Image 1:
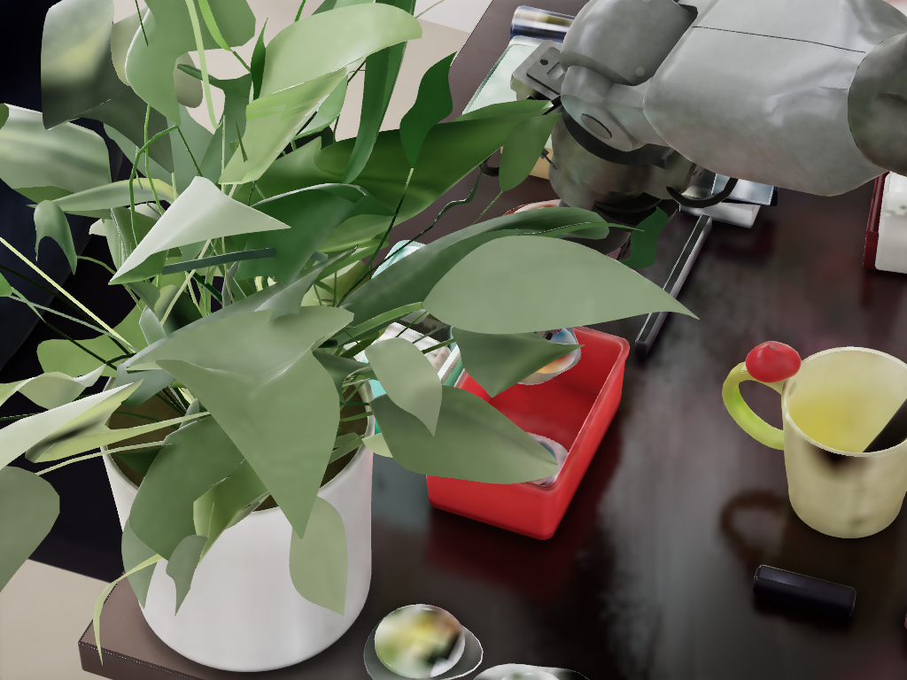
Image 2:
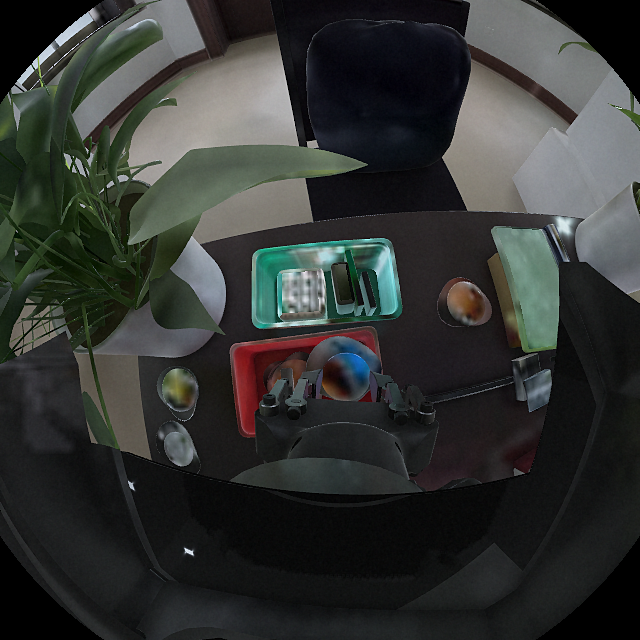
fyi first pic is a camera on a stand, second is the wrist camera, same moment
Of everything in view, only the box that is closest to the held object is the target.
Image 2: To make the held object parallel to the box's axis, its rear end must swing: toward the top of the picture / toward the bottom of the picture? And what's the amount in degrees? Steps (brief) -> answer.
Leading end at (343, 369)
10 mm back along its center line: (343, 371)
If it were straight, that would be at (344, 369)
The difference has a component of 1.5 px toward the bottom of the picture
At about 1.14 px/mm, that's 1.5 / 1.14 = 1.3 mm
Its rear end leans asin(1.3 / 10) = 7° that way, so its leading end points toward the top of the picture
Answer: 7° up

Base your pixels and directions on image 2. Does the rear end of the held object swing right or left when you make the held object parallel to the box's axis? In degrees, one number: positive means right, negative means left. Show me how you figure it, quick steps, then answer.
Leading end at (343, 369)
10 mm back along its center line: (343, 371)
If it were straight, that would be at (344, 369)
The difference has a component of 0.2 px left
At about 1.15 px/mm, that's 0.2 / 1.15 = 0.2 mm
Its rear end leans asin(0.2 / 10) = 1° that way, so its leading end points right
Answer: 1

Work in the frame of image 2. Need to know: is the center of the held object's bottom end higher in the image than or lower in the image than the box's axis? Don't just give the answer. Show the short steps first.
Leading end at (343, 369), box at (305, 384)
Gap along the axis ≈ 6.9 mm
Pushed straight in, it lands at (343, 369)
Its miss has a component of 15.4 px toward the top of the picture
Scale that way ≈ 1.06 px/mm
Offset = 15.4 / 1.06 = 14.5 mm
Answer: Higher

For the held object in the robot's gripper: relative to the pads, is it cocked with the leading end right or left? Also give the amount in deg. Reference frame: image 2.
Can't tell exactly from this view: somewhere between 13° left and 30° right. A closer look or another angle would help.

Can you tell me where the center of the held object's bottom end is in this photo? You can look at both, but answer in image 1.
(532, 345)

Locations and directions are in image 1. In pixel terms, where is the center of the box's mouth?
(526, 394)

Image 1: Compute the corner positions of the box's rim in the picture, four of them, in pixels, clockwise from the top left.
(503, 306), (626, 341), (550, 487), (422, 449)

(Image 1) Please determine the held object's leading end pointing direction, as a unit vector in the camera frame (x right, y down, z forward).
[-0.09, 0.63, 0.77]

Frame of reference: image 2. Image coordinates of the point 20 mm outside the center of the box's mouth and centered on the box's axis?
(302, 386)

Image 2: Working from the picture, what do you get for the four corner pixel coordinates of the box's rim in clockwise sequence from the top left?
(232, 346), (373, 328), (385, 421), (242, 434)

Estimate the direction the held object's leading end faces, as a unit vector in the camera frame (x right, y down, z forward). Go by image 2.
[0.09, 0.05, 0.99]

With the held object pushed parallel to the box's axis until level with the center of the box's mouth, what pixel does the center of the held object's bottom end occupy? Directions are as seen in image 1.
(532, 352)

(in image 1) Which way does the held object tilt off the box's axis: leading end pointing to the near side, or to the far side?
Far side

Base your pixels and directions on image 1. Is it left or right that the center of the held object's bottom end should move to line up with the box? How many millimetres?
4.2 mm left

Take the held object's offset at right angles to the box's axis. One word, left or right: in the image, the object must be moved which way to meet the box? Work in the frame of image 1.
left
